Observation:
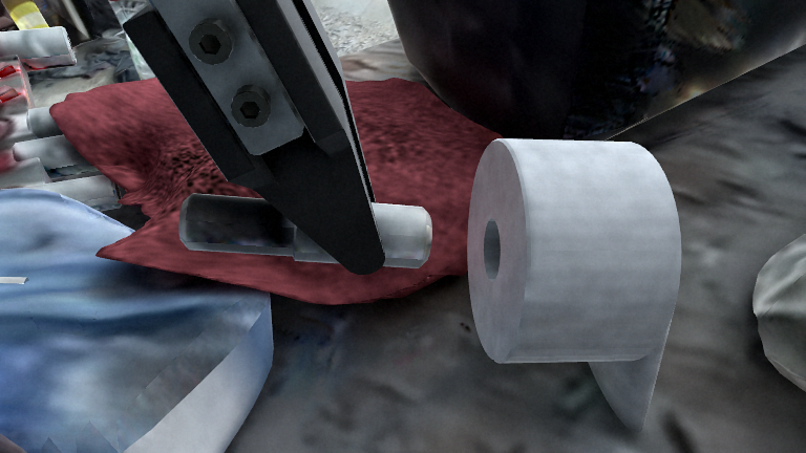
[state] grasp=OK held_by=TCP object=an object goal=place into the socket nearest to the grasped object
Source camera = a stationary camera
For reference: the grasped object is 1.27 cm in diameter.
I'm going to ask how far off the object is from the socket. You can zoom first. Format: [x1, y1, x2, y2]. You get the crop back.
[120, 53, 520, 453]
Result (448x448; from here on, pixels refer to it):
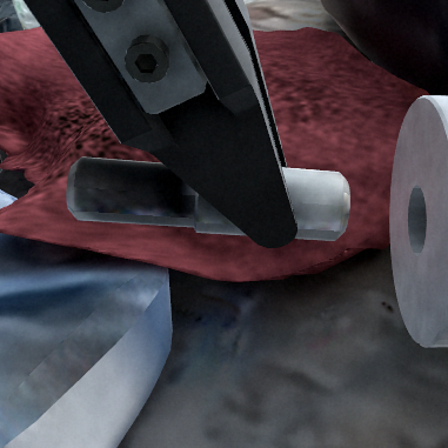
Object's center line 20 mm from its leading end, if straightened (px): (236, 206)

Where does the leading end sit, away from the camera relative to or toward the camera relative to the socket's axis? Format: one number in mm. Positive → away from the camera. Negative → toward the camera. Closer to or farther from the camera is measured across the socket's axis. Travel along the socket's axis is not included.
-2.3

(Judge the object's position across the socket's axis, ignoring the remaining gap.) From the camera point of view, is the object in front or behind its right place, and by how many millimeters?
In front, 2.3 mm

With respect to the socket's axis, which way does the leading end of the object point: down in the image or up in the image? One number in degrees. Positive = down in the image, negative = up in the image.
3.5
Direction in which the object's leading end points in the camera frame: [0.98, 0.07, 0.16]
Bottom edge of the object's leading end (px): (342, 241)
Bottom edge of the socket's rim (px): (416, 256)
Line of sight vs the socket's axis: 74.8°
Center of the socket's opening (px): (416, 220)
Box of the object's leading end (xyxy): [337, 172, 352, 241]
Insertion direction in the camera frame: [0.99, 0.01, 0.11]
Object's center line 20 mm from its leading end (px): (237, 199)

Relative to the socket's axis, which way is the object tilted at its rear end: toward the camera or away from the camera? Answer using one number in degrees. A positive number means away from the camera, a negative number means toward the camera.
-3.0

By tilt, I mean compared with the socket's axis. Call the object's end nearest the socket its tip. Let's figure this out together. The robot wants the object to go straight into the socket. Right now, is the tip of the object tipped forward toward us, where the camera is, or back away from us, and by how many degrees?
Back away from us, 3.0 degrees.
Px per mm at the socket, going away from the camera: 1.4
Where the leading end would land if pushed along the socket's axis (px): (419, 207)

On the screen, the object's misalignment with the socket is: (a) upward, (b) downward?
(a) upward

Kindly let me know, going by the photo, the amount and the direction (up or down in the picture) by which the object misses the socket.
Up, 2.5 mm
